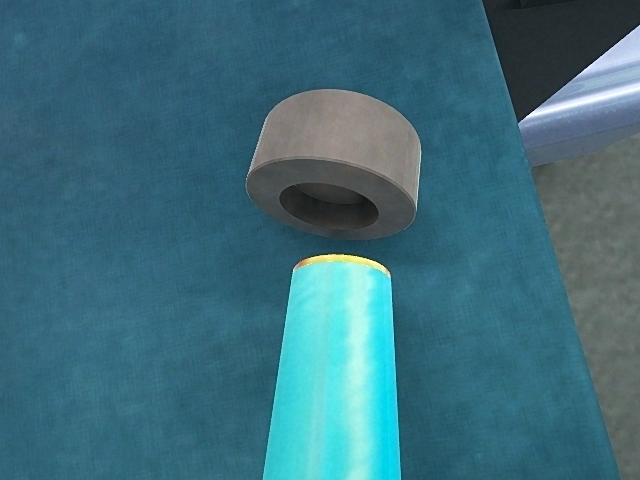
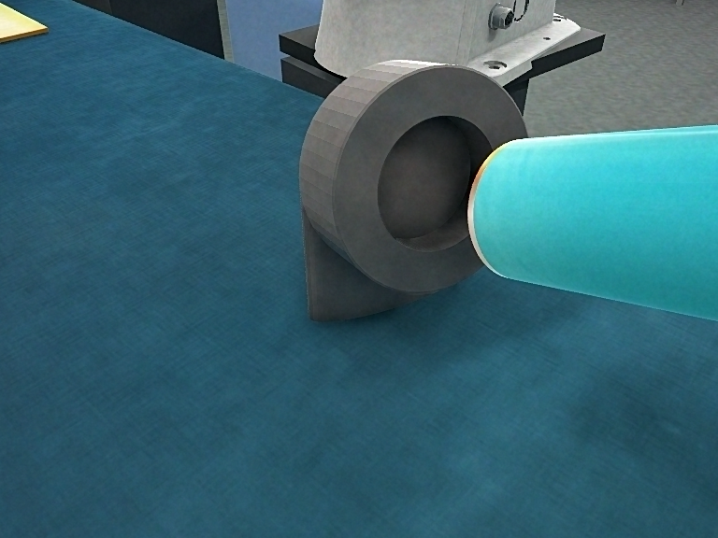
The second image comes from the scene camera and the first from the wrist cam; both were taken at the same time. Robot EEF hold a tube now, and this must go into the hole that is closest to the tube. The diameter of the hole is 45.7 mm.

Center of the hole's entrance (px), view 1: x=328, y=209
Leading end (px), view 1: x=340, y=275
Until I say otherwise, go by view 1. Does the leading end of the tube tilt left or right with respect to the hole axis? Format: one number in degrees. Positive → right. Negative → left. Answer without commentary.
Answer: -6
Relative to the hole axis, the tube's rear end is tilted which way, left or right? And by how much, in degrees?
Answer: 6 degrees right
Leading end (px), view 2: x=521, y=209
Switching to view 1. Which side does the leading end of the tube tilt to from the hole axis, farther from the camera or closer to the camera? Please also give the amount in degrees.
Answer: 11 degrees farther
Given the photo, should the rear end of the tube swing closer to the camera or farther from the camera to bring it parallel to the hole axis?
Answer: Farther
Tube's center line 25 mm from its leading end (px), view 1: x=338, y=335
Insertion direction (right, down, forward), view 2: [-0.42, -0.33, 0.84]
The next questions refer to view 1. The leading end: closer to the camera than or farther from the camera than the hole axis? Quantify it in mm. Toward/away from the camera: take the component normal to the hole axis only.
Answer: 2.6 mm farther
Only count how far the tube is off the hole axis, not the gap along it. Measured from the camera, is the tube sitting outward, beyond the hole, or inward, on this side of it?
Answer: Outward
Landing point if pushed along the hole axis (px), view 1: x=350, y=216
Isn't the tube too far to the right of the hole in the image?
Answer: Yes
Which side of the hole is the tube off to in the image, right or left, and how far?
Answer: Right, 10.9 mm
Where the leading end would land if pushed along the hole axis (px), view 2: x=466, y=188
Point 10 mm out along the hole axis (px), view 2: x=456, y=193
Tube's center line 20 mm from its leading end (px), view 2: x=573, y=213
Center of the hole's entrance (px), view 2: x=439, y=186
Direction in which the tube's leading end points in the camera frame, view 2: [-0.49, -0.13, 0.86]
